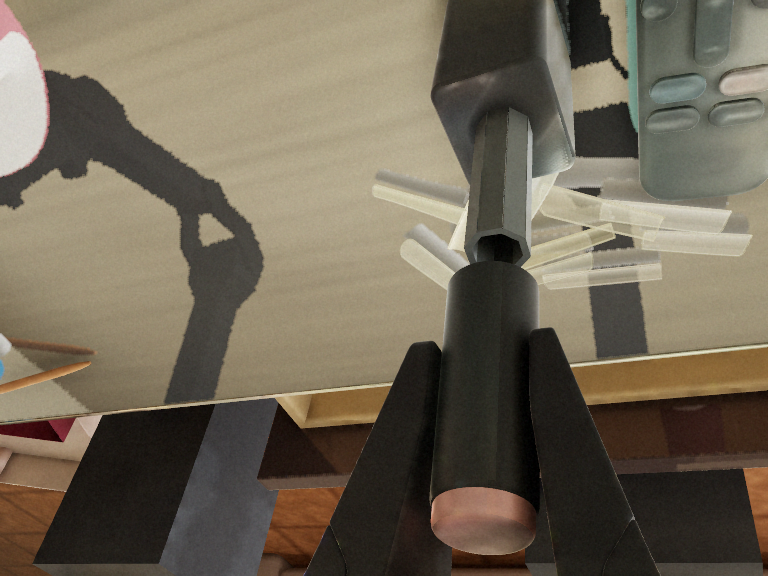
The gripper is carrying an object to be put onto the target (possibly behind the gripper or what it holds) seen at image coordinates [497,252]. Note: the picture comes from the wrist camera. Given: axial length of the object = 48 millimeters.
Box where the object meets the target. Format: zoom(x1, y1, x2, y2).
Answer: zoom(290, 110, 710, 530)
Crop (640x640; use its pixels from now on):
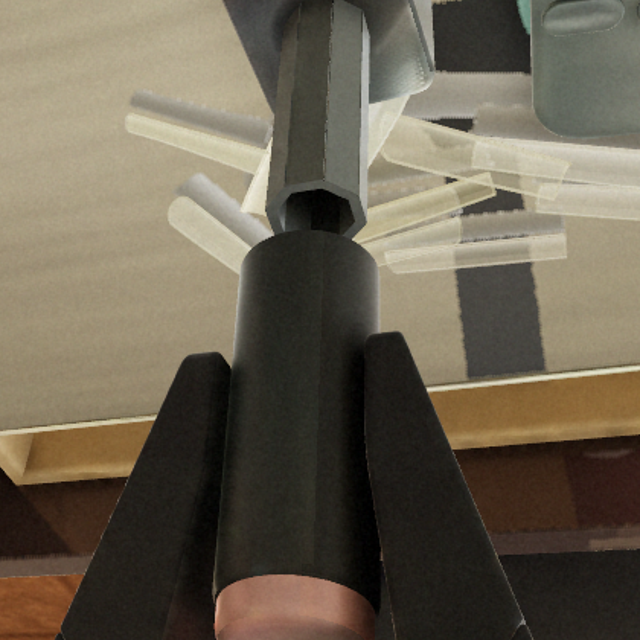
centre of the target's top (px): [315, 216]
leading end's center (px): [309, 277]
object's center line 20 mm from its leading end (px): [303, 412]
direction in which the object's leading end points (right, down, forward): [0.13, -0.75, 0.65]
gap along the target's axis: 8 mm
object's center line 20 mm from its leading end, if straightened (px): [301, 411]
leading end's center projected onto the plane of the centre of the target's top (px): [311, 228]

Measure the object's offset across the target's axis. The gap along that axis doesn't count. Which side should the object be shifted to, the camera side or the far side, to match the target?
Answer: The camera side, 2 mm.

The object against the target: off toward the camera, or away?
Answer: away

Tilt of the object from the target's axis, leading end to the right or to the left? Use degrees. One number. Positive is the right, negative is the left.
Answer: -1

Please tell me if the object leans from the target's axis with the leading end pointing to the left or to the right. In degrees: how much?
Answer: left, 1 degree
